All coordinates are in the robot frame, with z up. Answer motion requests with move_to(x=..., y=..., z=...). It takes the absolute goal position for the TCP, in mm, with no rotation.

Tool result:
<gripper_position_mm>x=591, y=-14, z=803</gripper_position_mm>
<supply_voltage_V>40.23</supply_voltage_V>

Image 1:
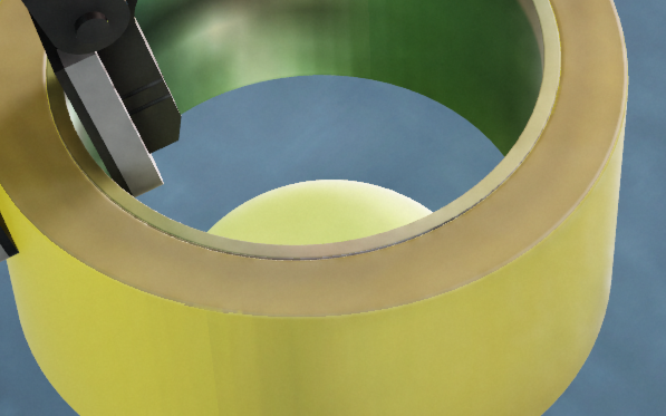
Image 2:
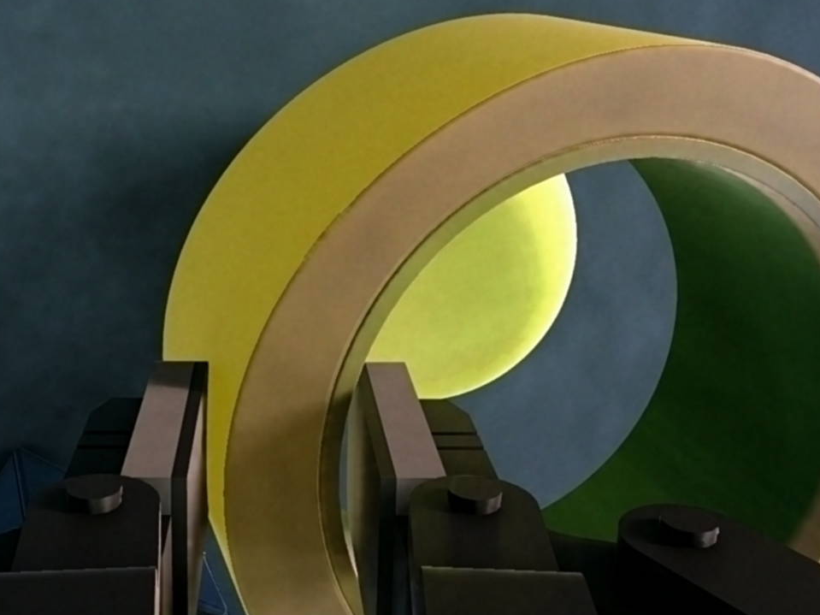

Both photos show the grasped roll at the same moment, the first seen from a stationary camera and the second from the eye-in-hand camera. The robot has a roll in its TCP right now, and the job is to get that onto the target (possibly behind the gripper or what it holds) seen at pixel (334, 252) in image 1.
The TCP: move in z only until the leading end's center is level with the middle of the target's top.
move_to(x=591, y=-14, z=793)
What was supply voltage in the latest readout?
40.23 V
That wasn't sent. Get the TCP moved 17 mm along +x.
move_to(x=608, y=-14, z=803)
